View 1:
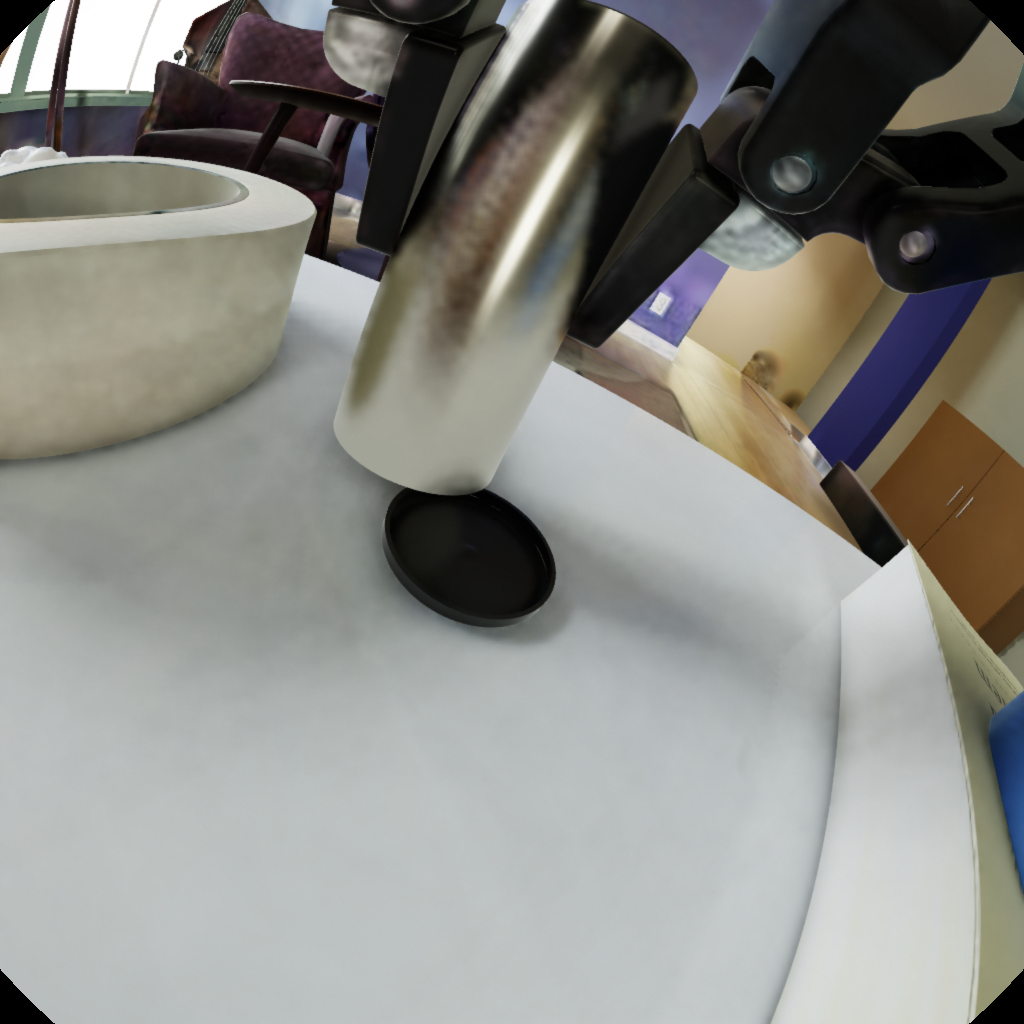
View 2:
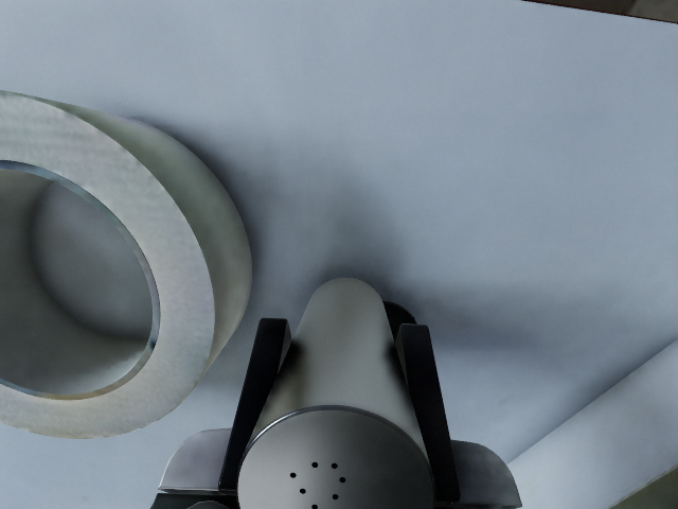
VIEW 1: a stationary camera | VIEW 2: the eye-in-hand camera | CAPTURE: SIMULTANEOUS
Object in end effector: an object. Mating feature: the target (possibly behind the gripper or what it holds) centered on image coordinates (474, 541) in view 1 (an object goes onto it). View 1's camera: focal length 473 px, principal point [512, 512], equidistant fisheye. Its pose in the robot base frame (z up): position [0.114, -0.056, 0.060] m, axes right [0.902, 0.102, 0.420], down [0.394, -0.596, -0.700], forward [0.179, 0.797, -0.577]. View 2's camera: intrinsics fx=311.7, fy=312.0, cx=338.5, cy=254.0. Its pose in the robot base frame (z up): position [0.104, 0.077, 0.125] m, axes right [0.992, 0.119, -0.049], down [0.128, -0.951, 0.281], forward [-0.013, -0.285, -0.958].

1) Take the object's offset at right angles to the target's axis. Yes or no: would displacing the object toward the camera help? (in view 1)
Yes
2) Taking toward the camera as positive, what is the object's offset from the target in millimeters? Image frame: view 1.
-11.1 mm
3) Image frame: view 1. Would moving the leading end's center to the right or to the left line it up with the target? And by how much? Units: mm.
17.3 mm right
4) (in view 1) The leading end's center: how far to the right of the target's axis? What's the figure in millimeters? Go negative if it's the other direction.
-17.3
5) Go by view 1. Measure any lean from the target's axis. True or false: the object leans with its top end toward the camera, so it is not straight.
False
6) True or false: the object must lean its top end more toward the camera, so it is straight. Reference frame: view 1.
True
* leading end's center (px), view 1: [415, 442]
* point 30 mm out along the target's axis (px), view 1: [554, 401]
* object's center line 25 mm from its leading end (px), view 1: [467, 319]
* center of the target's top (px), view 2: [381, 338]
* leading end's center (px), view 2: [345, 315]
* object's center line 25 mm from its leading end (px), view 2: [344, 344]
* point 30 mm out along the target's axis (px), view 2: [388, 385]
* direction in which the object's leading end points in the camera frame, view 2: [0.04, -0.17, 0.98]
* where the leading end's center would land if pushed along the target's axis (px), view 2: [346, 308]
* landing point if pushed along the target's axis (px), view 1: [405, 468]
